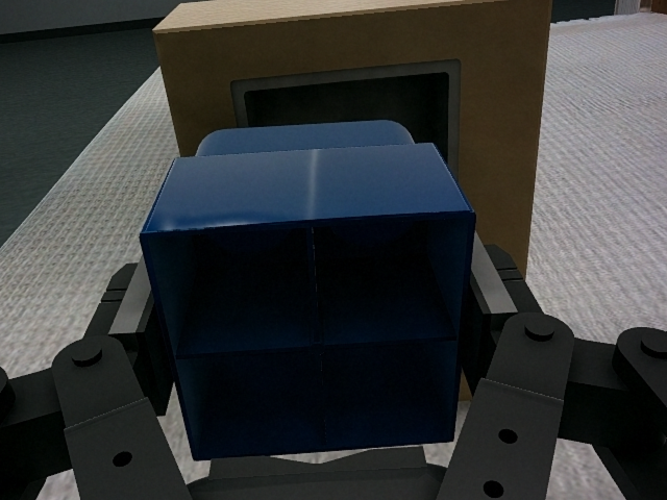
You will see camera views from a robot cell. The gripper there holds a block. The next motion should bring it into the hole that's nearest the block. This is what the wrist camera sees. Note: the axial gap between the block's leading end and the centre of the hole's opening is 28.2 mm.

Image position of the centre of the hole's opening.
(352, 176)
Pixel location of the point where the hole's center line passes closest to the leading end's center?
(360, 214)
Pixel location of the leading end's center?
(310, 221)
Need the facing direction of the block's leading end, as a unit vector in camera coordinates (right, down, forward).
[-0.05, -0.51, 0.86]
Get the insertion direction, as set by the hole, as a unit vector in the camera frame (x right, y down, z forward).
[-0.05, -0.50, 0.86]
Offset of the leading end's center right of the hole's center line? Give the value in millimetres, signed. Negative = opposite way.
-15.0
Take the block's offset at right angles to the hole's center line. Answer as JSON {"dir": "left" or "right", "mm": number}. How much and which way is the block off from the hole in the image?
{"dir": "left", "mm": 15.0}
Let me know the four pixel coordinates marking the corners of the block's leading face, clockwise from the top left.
(192, 130), (414, 117), (409, 297), (222, 309)
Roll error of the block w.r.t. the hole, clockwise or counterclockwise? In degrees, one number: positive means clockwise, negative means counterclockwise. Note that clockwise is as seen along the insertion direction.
2
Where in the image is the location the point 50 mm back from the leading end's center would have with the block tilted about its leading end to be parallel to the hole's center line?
(315, 324)
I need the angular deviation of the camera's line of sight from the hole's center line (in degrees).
24 degrees
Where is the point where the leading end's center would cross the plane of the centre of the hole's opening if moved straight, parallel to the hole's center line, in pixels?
(308, 182)
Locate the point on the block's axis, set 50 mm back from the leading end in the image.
(315, 326)
